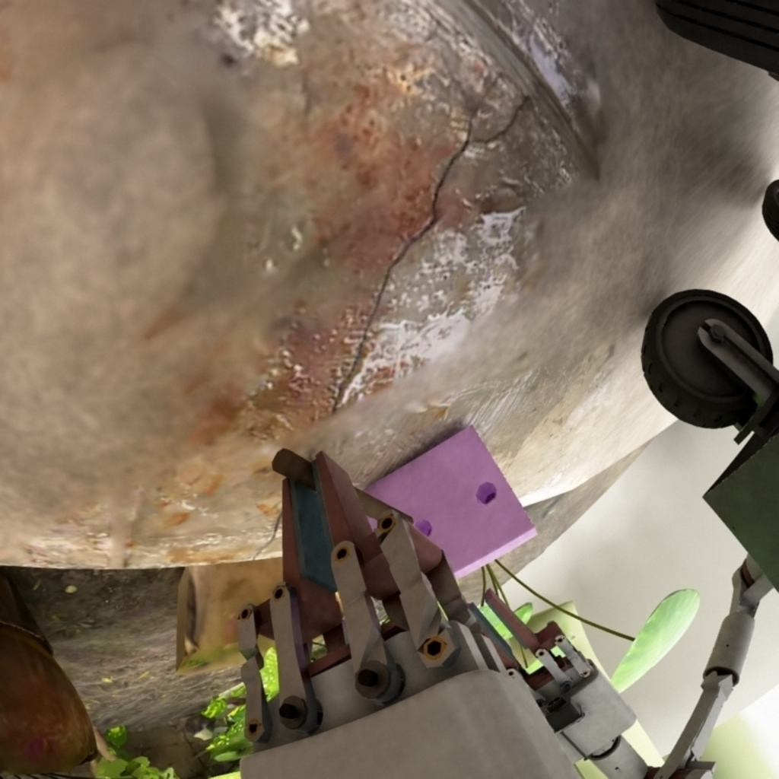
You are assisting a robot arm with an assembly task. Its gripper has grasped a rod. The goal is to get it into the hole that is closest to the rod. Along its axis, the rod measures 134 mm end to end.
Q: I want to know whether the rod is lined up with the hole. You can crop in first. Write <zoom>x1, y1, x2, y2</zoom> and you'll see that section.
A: <zoom>370, 480, 470, 580</zoom>
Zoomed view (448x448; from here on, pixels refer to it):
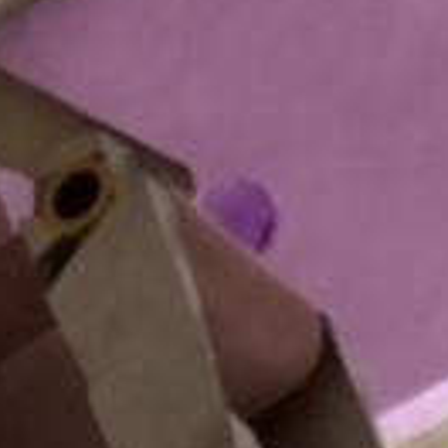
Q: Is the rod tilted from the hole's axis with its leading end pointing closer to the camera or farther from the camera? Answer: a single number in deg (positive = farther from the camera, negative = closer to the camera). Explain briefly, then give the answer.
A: If it were straight, the rod would be seen about 23° from end-on
It's seen about 27° from end-on
Its back end leans 27 - 23 = 4° farther from the camera, so its leading end points closer to the camera
So: -4
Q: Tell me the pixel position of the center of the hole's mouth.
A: [230, 225]
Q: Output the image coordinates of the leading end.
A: [163, 195]
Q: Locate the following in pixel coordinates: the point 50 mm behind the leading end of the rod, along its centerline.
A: [11, 122]
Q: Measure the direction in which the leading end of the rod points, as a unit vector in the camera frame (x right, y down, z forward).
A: [0.44, 0.47, 0.76]
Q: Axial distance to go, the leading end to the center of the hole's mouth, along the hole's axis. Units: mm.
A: 32.4 mm
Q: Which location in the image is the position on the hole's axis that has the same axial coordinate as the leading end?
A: [163, 193]
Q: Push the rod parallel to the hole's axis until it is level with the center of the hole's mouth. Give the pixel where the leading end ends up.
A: [229, 226]
